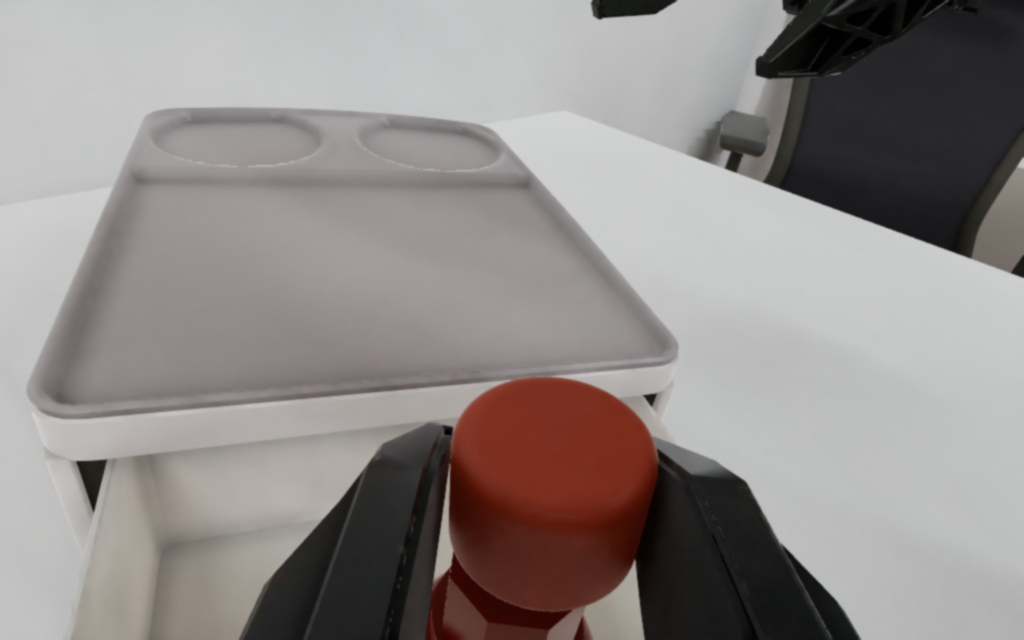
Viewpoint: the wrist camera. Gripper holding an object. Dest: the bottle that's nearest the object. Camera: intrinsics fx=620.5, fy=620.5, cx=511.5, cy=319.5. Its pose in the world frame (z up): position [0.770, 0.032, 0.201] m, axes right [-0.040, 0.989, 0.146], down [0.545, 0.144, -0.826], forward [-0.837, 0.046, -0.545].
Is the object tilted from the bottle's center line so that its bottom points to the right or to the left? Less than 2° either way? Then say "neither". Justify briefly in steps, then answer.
Bottom at x=542, y=525
20 mm back along its center line: x=556, y=434
If it were straight, that would be at x=566, y=436
The difference has a component of 10.3 px to the left
At about 6.95 px/mm, that's 10.3 / 6.95 = 1.5 mm
Its top leans asin(1.5 / 20) = 4° that way, so its bottom points to the right
Answer: Right
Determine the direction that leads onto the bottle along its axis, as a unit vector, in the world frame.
[0.00, 0.00, -1.00]
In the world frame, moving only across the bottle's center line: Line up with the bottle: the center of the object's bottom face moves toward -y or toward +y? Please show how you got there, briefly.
Move to the right ≈ -2.0 mm, along [0.20, 0.98, 0.00]
Move further from the camera ≈ -0.2 mm, along [-0.98, 0.20, 0.00]
y: -2.0 × 0.98 + -0.2 × 0.2 = -2.0 mm
Answer: -y
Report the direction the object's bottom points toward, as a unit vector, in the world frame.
[0.01, 0.07, -1.00]
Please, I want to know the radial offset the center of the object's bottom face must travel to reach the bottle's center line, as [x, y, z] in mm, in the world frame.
[-0.2, -2.0, 0.0]
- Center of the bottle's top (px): x=521, y=559
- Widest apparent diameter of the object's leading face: 190 px
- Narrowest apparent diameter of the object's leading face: 153 px
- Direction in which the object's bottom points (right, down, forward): [-0.07, 0.84, 0.54]
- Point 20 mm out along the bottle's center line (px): x=541, y=479
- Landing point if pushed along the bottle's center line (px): x=532, y=562
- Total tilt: 4°
